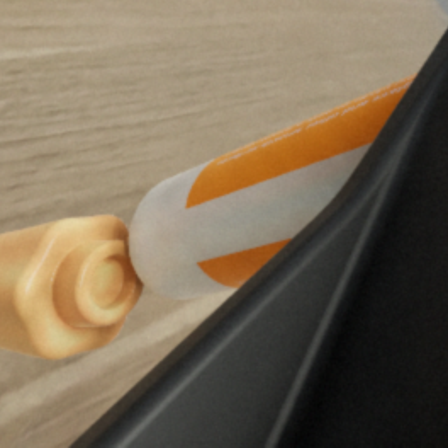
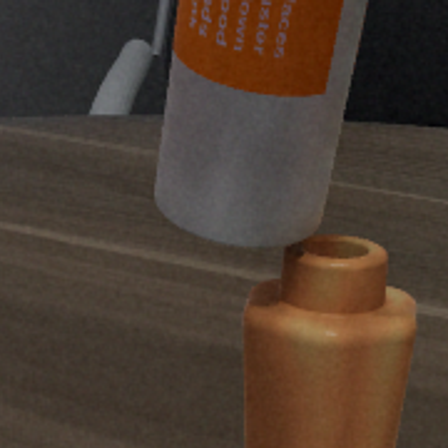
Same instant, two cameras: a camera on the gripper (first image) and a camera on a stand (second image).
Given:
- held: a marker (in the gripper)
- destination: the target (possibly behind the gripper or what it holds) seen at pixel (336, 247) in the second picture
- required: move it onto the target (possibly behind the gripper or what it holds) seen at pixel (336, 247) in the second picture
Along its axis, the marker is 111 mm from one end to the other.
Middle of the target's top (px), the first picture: x=114, y=281
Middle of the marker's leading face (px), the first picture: x=185, y=235
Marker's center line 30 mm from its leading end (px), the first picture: x=304, y=198
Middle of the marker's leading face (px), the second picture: x=237, y=206
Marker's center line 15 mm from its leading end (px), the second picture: x=261, y=70
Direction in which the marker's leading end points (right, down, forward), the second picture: [-0.14, 0.79, 0.60]
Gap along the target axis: 3 mm
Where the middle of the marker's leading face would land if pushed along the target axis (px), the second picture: x=236, y=238
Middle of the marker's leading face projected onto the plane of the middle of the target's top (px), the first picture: x=170, y=236

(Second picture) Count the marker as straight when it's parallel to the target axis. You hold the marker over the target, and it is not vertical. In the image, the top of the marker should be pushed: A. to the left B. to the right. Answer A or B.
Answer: A

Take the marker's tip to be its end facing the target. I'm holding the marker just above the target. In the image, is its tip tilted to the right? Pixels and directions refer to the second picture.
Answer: No

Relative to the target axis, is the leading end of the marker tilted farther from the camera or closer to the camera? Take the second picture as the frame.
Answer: Farther

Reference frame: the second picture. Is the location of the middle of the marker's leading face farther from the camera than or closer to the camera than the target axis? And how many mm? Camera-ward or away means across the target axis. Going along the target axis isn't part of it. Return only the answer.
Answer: Farther, 1 mm

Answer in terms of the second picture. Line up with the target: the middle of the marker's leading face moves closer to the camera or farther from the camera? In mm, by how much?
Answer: Closer, 1 mm
